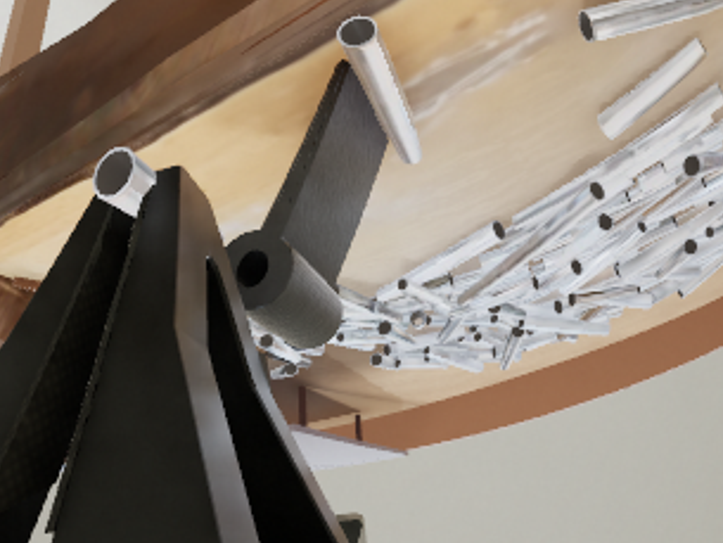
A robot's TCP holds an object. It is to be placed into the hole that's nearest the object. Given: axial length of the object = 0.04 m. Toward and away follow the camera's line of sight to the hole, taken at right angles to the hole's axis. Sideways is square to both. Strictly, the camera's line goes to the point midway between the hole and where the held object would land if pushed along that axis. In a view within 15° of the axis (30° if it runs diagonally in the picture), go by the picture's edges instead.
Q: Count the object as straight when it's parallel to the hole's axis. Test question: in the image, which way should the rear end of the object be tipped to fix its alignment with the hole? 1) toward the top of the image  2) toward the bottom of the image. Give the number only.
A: 1

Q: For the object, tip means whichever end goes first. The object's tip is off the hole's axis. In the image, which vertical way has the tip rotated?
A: Up

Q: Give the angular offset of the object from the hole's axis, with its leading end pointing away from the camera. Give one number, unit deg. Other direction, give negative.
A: 10

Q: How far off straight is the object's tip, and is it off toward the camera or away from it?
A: 10°, away from the camera

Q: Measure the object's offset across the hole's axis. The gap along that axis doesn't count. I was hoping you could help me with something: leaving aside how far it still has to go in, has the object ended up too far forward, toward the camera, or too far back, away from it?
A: back

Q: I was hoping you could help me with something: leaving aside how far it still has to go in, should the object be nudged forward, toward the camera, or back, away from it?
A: forward

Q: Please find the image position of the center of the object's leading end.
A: (212, 242)

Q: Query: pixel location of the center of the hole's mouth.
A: (252, 268)

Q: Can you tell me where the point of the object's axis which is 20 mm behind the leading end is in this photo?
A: (170, 213)

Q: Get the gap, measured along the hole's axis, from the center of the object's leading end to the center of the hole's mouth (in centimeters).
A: 1.07

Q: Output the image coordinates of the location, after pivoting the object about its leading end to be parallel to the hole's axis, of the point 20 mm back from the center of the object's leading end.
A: (161, 199)

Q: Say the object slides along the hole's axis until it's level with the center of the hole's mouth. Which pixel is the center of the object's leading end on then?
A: (234, 260)

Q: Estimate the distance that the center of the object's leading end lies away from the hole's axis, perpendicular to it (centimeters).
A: 0.48
